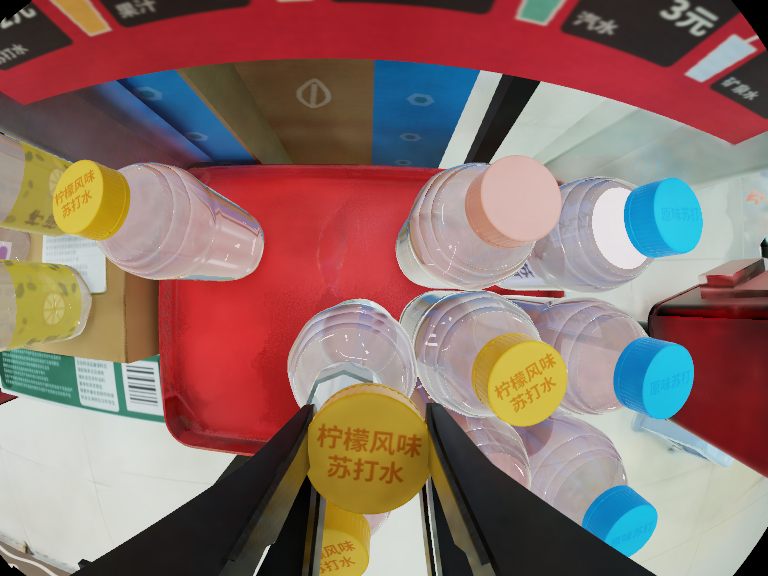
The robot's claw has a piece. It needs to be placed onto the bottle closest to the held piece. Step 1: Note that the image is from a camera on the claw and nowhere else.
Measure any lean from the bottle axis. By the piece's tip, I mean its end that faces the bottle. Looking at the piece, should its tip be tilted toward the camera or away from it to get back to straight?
toward

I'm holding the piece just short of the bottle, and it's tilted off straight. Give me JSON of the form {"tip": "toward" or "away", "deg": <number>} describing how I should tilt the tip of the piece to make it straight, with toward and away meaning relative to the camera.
{"tip": "toward", "deg": 9.3}

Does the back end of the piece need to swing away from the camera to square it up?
Yes

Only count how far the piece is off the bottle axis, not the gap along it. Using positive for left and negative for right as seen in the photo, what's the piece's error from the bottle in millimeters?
-8.0 mm

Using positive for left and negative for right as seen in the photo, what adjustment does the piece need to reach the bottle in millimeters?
+8.0 mm

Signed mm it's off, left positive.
-8.0 mm

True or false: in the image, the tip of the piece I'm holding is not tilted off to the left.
True

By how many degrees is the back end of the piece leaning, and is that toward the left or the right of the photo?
2.0°, toward the left.

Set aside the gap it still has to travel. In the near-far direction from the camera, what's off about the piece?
It's too far from the camera.
